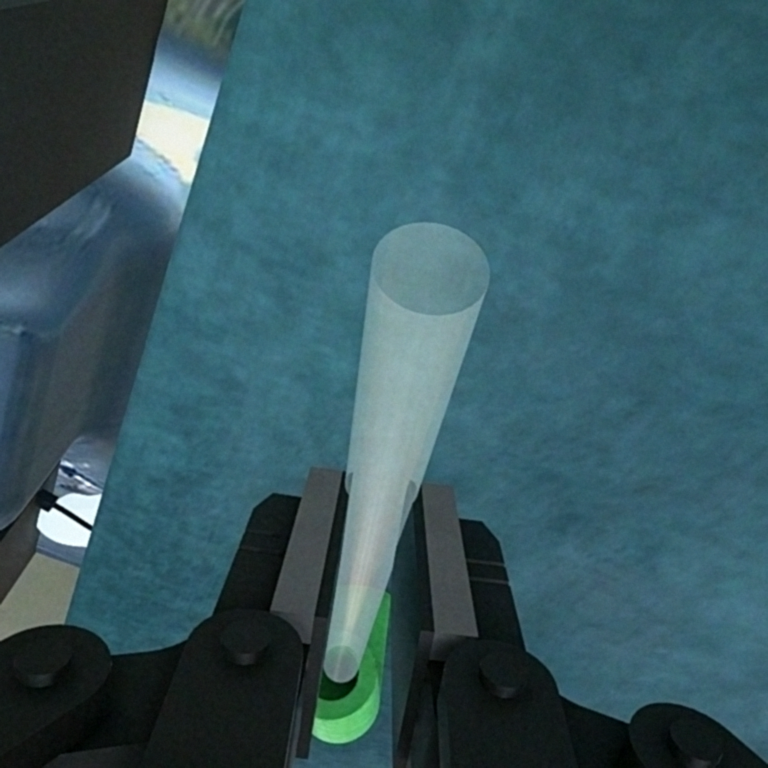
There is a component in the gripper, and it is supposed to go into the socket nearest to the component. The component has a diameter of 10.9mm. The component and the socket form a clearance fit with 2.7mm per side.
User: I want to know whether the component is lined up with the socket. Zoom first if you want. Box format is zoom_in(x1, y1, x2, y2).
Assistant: zoom_in(250, 580, 410, 740)
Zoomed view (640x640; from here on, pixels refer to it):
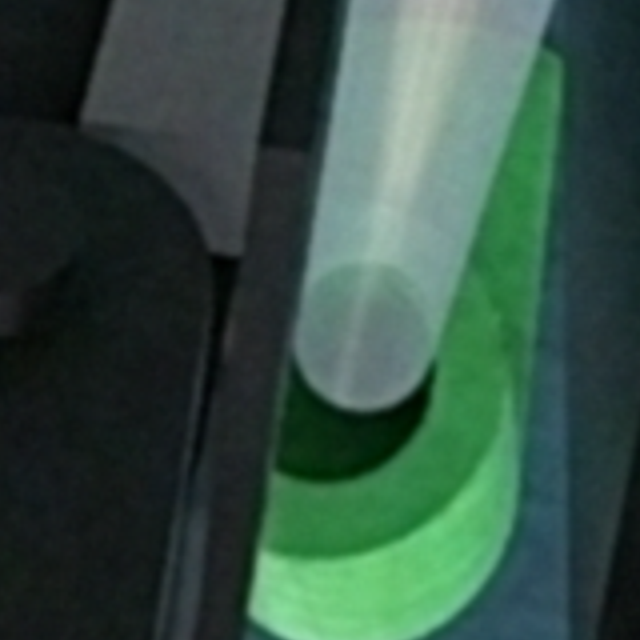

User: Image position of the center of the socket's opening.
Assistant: (329, 372)

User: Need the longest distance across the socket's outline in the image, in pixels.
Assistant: 221

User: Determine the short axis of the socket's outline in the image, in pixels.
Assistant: 207

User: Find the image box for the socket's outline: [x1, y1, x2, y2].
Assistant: [224, 265, 434, 483]

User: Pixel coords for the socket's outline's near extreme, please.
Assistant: (354, 479)

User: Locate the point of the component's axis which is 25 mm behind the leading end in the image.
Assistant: (380, 265)

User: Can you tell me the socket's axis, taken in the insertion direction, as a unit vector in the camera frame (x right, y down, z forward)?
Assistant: [0.02, 0.60, 0.80]

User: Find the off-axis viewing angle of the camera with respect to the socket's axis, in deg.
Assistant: 17

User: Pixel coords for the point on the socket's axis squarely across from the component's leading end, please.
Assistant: (324, 355)

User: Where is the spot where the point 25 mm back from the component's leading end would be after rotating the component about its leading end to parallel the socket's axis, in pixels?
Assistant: (340, 226)

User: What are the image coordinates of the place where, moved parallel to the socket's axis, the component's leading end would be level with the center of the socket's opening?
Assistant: (368, 351)

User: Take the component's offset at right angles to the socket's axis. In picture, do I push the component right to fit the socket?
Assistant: No

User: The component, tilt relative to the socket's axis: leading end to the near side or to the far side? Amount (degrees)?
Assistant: 8 deg to the far side

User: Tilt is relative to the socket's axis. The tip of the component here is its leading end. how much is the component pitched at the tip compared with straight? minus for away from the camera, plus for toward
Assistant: -8°

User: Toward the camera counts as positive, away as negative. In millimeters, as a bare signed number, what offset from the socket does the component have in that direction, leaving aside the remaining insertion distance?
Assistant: -0.7

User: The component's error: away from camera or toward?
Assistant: Away from the camera.

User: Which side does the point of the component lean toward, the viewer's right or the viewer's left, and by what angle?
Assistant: The viewer's left, 5°

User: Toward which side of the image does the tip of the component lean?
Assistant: Left

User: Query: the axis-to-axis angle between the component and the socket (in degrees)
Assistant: 9
